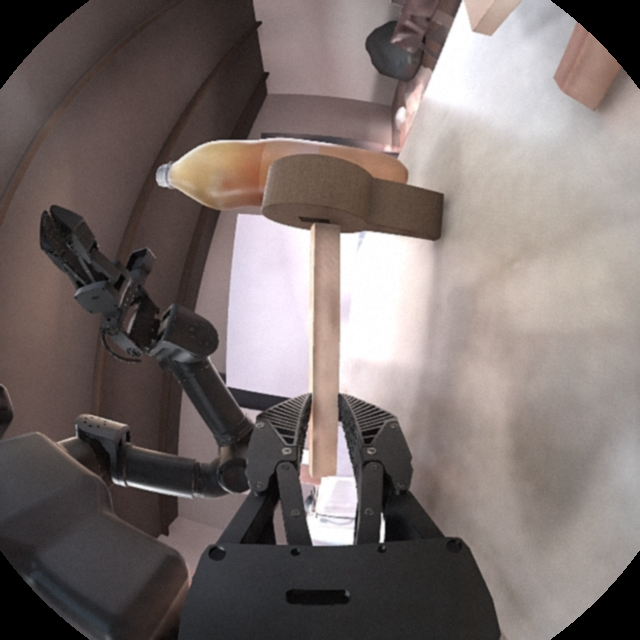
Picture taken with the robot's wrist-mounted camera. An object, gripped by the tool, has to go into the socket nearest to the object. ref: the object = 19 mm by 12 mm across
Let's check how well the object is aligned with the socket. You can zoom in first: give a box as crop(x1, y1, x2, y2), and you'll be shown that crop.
crop(280, 170, 400, 290)
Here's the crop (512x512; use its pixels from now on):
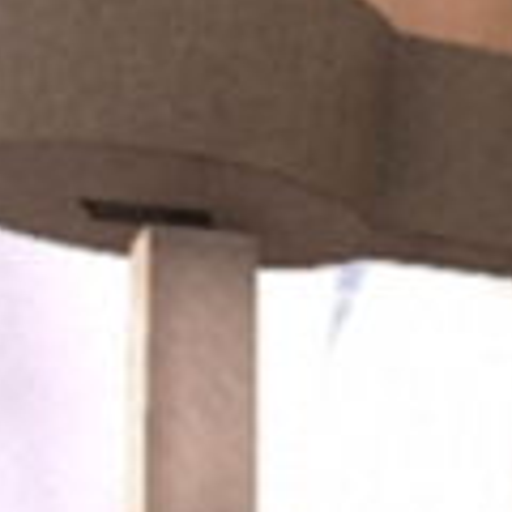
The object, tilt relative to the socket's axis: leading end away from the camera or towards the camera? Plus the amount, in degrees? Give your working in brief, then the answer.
If it were straight, the object would be seen about 78° from end-on
It's seen about 69° from end-on
Its tail end leans 78 - 69 = 9° towards the camera, so its leading end points away from the camera
Answer: away, 9°
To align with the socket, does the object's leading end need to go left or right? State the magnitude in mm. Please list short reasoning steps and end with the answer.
Leading end at (193, 241), socket at (149, 216)
Gap along the axis ≈ 3.0 mm
Pushed straight in, it lands at (195, 224)
Its miss has a component of 47.0 px right
Scale that way ≈ 5.81 px/mm
Offset = 47.0 / 5.81 = 8.1 mm
Answer: left, 8.1 mm
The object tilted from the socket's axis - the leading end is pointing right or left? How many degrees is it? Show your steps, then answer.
Leading end at (193, 241)
30 mm back along its center line: (192, 408)
If it were straight, that would be at (168, 410)
The difference has a component of 21.9 px right
At about 5.91 px/mm, that's 21.9 / 5.91 = 3.7 mm
Its tail end leans asin(3.7 / 30) = 7° that way, so its leading end points left
Answer: left, 7°
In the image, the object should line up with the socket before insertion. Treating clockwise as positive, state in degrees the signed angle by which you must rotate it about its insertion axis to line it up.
-21°
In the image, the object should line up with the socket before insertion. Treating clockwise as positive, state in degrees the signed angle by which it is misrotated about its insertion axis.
+21°
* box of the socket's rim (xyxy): [76, 198, 218, 233]
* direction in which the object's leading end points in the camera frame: [0.01, -1.00, 0.02]
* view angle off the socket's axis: 77°
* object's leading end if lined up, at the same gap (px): (147, 232)
